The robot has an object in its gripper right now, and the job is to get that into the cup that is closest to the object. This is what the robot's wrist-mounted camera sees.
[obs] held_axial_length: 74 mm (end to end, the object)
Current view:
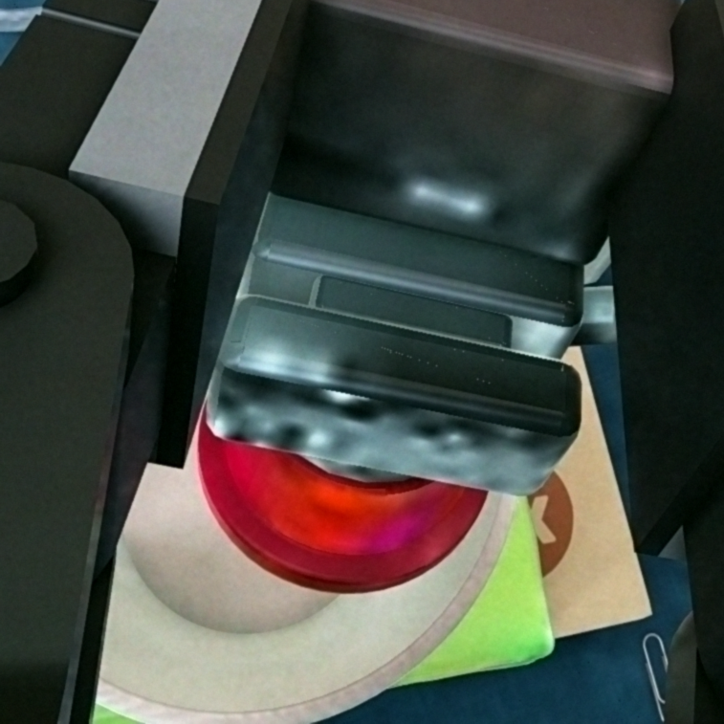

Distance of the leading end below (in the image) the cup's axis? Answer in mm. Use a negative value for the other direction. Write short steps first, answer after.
Leading end at [345, 455], cup at [257, 431]
Gap along the axis ≈ 7.0 mm
Pushed straight in, it lands at [341, 463]
Its miss has a component of 29.5 px down in the image
Scale that way ≈ 7.5 px/mm
Offset = 29.5 / 7.5 = 3.9 mm
Answer: 3.9
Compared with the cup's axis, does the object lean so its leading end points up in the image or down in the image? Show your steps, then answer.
Leading end at [345, 455]
50 mm back along its center line: [430, 215]
If it were straight, that would be at [381, 366]
The difference has a component of 162.5 px up in the image
At about 10.78 px/mm, that's 162.5 / 10.78 = 15.1 mm
Its rear end leans asin(15.1 / 50) = 18° that way, so its leading end points down in the image
Answer: down
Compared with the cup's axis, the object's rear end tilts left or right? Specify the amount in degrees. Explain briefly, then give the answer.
Leading end at [345, 455]
50 mm back along its center line: [430, 215]
If it were straight, that would be at [381, 366]
The difference has a component of 46.9 px right
At about 11.27 px/mm, that's 46.9 / 11.27 = 4.2 mm
Its rear end leans asin(4.2 / 50) = 5° that way, so its leading end points left
Answer: right, 5°
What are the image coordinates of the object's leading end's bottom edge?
[344, 598]
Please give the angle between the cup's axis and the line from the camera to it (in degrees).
10°
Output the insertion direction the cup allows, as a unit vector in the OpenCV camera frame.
[-0.19, 0.35, 0.92]
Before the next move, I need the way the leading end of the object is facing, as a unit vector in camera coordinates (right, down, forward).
[-0.26, 0.61, 0.75]
